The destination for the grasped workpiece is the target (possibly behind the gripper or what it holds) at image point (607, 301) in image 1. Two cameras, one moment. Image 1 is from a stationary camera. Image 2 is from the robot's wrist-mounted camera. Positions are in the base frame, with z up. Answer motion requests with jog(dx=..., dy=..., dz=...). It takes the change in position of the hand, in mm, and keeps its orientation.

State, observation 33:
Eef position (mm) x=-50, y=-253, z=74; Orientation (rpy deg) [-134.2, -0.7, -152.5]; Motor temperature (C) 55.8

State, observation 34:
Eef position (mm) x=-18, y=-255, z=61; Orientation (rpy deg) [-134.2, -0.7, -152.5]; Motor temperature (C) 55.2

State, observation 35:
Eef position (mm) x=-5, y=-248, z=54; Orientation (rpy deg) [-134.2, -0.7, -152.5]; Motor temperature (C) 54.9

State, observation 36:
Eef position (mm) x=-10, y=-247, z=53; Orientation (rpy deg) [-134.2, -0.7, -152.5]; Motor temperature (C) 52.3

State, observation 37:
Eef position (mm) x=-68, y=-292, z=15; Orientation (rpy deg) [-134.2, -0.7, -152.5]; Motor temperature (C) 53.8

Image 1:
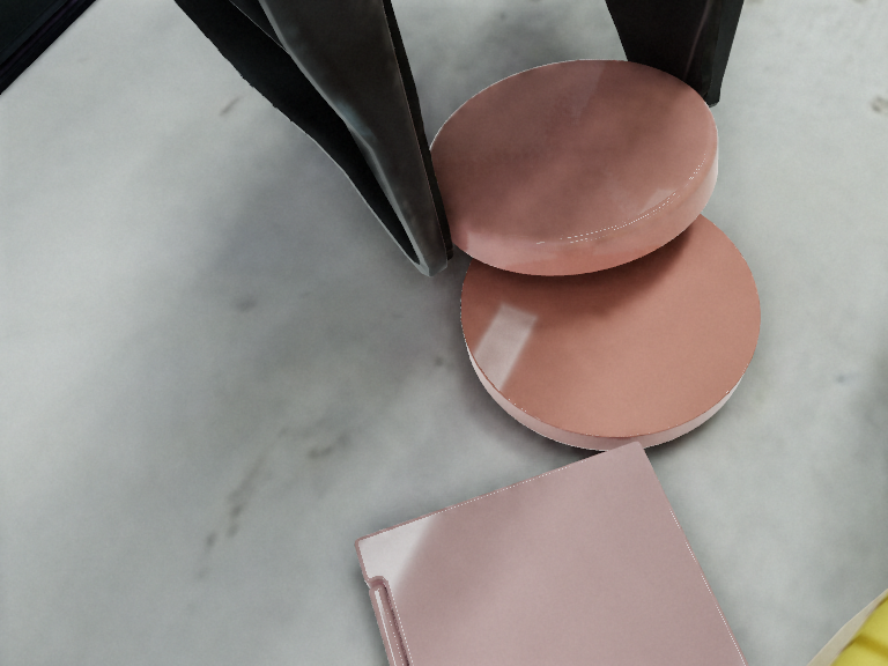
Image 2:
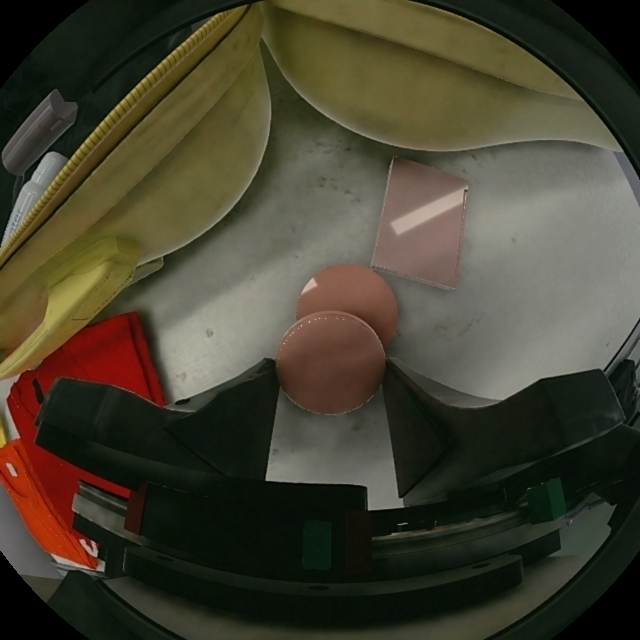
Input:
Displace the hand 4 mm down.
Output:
jog(dx=0, dy=0, dz=-4)

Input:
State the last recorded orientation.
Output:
[-134.2, -0.7, -152.5]

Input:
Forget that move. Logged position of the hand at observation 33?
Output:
x=-50, y=-253, z=74
